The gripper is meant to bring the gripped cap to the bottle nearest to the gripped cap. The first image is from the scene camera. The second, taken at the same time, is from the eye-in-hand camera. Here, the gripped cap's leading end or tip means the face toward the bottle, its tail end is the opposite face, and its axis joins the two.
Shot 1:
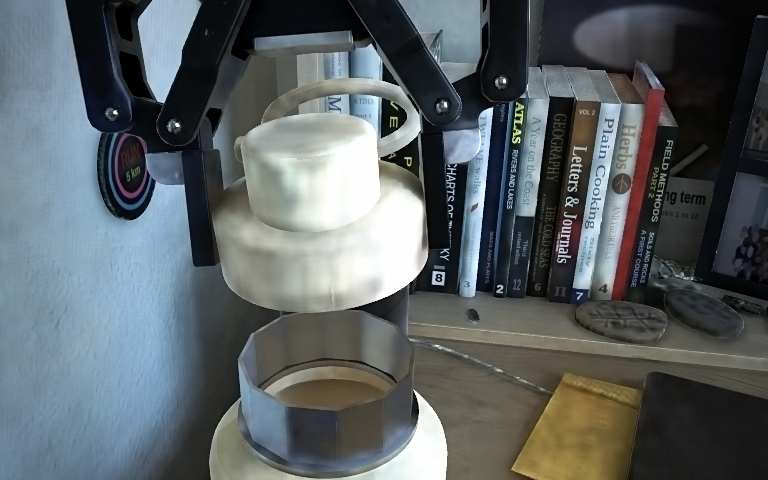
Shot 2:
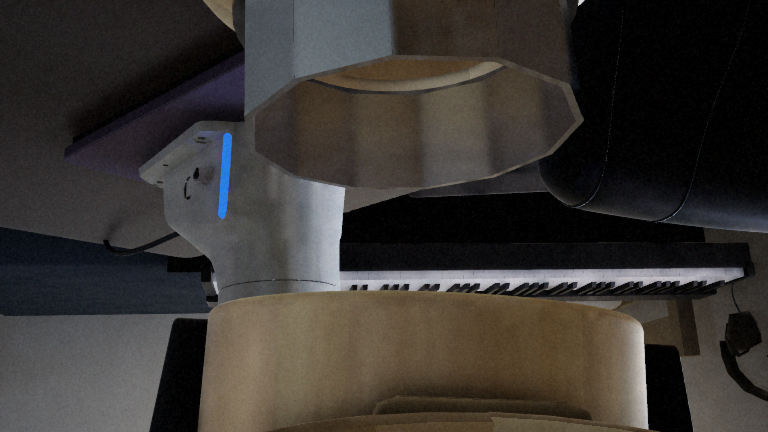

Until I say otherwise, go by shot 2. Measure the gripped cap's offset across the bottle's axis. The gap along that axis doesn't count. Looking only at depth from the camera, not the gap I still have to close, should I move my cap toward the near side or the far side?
Toward the far side.
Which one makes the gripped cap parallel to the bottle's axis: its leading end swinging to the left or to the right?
Left
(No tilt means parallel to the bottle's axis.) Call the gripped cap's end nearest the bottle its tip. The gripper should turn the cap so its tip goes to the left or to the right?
So the tip goes to the left.
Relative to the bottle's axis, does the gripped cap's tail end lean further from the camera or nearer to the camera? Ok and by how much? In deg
Further, 2°
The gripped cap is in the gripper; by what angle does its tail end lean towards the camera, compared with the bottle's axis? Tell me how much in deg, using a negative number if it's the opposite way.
-2
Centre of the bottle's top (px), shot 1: [328, 353]
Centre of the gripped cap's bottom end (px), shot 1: [326, 257]
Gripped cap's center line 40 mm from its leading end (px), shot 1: [313, 147]
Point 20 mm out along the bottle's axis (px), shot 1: [327, 305]
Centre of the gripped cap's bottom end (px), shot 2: [422, 321]
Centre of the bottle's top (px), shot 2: [412, 135]
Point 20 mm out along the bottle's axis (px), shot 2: [418, 237]
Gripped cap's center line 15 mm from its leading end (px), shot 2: [420, 413]
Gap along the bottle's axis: 36 mm
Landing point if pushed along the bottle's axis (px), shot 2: [410, 123]
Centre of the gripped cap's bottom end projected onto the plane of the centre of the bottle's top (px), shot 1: [328, 344]
